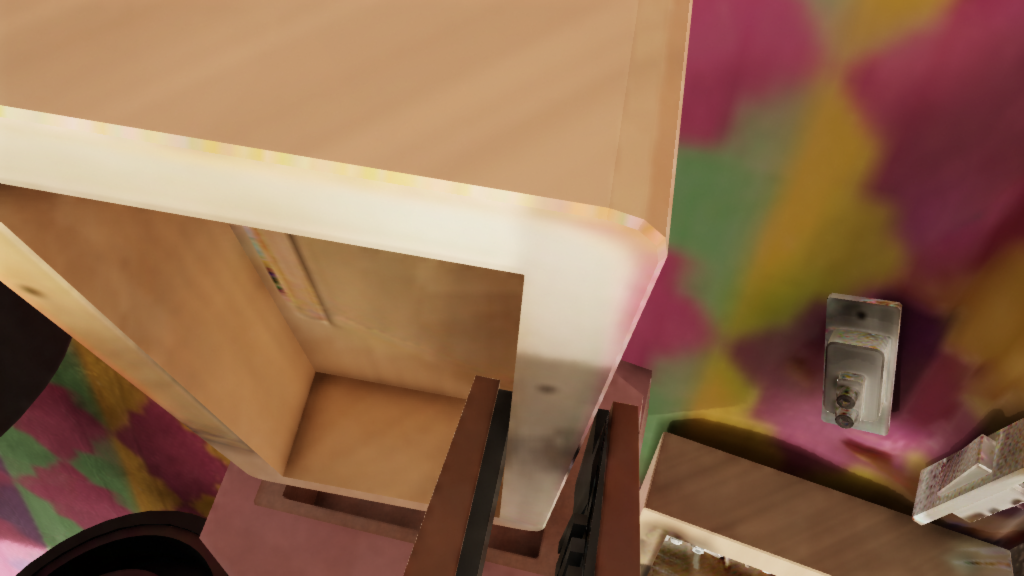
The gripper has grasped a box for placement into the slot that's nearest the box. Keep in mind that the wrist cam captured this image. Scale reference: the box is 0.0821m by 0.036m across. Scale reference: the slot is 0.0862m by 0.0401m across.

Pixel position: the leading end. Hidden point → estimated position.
(410, 442)
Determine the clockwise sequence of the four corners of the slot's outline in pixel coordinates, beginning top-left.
(323, 384), (565, 432), (537, 559), (281, 497)
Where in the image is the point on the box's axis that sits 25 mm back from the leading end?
(402, 417)
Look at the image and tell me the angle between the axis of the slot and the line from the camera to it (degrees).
20 degrees
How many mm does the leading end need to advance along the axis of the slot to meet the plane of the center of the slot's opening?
33.4 mm
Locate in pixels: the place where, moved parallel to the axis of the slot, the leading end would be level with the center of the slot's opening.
(434, 471)
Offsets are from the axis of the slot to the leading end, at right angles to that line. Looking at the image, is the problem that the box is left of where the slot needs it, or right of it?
It's right of it.
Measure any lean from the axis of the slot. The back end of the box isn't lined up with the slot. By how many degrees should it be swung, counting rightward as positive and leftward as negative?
-9°
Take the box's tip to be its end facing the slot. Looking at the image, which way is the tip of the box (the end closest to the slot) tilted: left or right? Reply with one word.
left
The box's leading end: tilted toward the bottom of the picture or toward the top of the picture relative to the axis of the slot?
Up
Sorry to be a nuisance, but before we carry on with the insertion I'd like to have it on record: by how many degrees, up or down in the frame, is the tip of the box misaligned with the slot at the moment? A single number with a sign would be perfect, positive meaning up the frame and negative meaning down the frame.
+2°
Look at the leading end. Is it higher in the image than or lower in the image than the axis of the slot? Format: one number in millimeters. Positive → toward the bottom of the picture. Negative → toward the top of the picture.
2.3
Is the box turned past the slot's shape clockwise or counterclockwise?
counterclockwise
